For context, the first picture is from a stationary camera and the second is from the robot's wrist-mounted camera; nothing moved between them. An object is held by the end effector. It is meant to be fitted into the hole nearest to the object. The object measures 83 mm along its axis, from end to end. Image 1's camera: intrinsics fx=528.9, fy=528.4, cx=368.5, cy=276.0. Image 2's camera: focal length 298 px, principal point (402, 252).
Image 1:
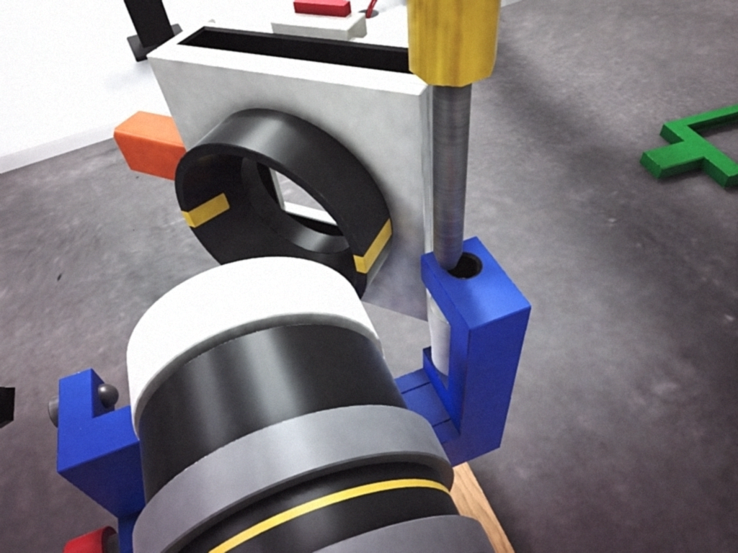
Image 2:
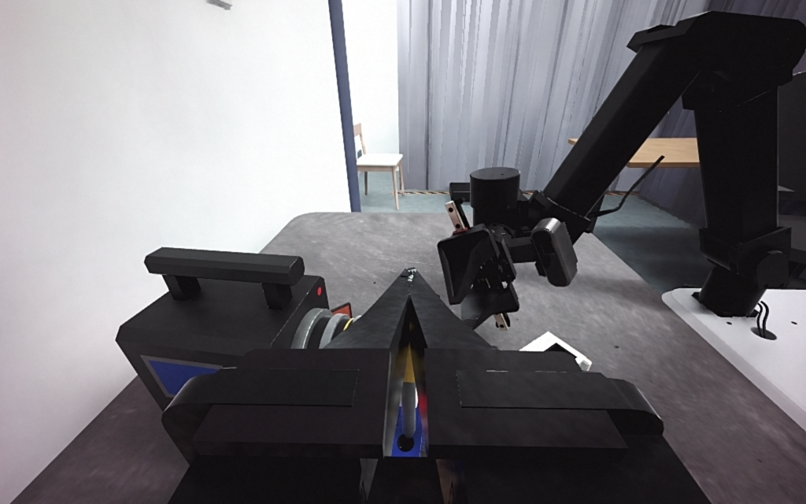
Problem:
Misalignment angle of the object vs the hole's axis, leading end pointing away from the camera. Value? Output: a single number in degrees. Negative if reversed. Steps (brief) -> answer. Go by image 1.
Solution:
If it were straight, the object would be seen about 42° from end-on
It's seen about 43° from end-on
Its top leans 43 - 42 = 1° further from the camera, so its leading end points nearer to the camera
Final answer: -1
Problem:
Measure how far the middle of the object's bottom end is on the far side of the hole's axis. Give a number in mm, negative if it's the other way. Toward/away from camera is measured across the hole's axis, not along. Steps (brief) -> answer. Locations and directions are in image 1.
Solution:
Image 1: leading end at (447, 264), hole at (463, 265)
Image 2: leading end at (408, 434), hole at (405, 442)
Let g be the gap along the axis, d the offset away from image 1's camera, and s the offset to the right in image 1
s ≈ -3.9 mm
In image 1 it looks 0.0 mm out along the axis: 0.67 g + 0.74 d + 0.02 s = 0.0
In image 2 it looks 3.6 mm out along the axis: 0.47 g - 0.56 d - 0.68 s = 3.6
Solving: g = 1.0 mm, d = -0.8 mm
Final answer: -0.8
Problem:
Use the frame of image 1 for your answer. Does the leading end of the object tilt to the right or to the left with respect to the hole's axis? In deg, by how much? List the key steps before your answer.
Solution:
Leading end at (447, 264)
50 mm back along its center line: (452, 71)
If it were straight, that would be at (454, 71)
The difference has a component of 2.0 px to the left
At about 5.78 px/mm, that's 2.0 / 5.78 = 0.3 mm
Its top leans asin(0.3 / 50) = 0° that way
Final answer: 0°
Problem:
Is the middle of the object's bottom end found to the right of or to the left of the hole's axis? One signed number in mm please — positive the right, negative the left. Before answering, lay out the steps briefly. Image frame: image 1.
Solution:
Leading end at (447, 264), hole at (463, 265)
Gap along the axis ≈ 1.0 mm
Pushed straight in, it lands at (447, 267)
Its miss has a component of 16.1 px to the left
Scale that way ≈ 4.1 px/mm
Offset = 16.1 / 4.1 = 3.9 mm
Final answer: -3.9
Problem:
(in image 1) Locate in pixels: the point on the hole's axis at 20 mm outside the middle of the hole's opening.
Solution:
(467, 203)
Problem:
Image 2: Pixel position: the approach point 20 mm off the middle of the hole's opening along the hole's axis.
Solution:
(405, 420)
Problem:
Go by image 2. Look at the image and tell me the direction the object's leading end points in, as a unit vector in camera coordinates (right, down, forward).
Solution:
[0.01, 0.88, 0.48]
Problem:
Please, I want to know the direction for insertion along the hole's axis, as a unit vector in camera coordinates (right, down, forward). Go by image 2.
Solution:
[0.02, 0.87, 0.49]
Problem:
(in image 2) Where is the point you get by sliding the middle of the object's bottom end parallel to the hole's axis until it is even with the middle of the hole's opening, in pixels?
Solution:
(408, 435)
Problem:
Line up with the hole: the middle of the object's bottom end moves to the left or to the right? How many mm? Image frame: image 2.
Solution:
Left, 1.8 mm
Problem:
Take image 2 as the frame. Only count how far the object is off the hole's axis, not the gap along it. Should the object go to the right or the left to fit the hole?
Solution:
It should go to the left.
